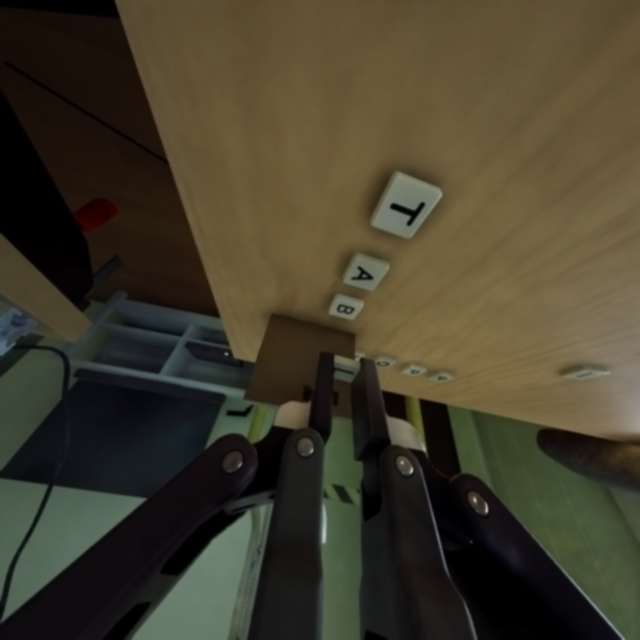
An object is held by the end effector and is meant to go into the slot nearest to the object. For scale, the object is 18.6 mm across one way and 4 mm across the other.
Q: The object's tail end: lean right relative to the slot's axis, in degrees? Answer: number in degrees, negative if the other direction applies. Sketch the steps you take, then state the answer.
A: Leading end at (338, 376)
10 mm back along its center line: (342, 368)
If it were straight, that would be at (345, 370)
The difference has a component of 2.3 px left
At about 1.83 px/mm, that's 2.3 / 1.83 = 1.3 mm
Its tail end leans asin(1.3 / 10) = 7° that way, so its leading end points right
Answer: -7
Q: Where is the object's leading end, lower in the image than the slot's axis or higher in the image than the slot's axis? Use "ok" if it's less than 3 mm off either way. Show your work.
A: Leading end at (338, 376), slot at (321, 395)
Gap along the axis ≈ 26.5 mm
Pushed straight in, it lands at (325, 386)
Its miss has a component of 8.9 px toward the top of the picture
Scale that way ≈ 1.58 px/mm
Offset = 8.9 / 1.58 = 5.6 mm
Answer: Higher
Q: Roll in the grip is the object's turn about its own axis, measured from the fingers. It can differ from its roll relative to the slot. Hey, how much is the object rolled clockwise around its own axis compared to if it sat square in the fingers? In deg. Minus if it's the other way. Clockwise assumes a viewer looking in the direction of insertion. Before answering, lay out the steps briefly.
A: Across its leading end, its midline runs from (322, 371) to (355, 380)
Square in the fingers, that would run from (322, 373) to (355, 379)
So it's rolled about 5° clockwise
Answer: 5
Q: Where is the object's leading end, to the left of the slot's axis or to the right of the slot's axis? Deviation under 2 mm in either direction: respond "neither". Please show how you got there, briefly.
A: Leading end at (338, 376), slot at (321, 395)
Gap along the axis ≈ 26.5 mm
Pushed straight in, it lands at (325, 386)
Its miss has a component of 4.5 px right
Scale that way ≈ 1.46 px/mm
Offset = 4.5 / 1.46 = 3.1 mm
Answer: Right
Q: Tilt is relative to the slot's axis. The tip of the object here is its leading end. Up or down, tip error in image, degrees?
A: Down 6°
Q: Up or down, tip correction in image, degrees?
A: Up 6°
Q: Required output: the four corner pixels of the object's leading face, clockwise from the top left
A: (323, 368), (355, 377), (354, 384), (322, 375)
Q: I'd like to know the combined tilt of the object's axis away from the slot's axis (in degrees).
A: 9
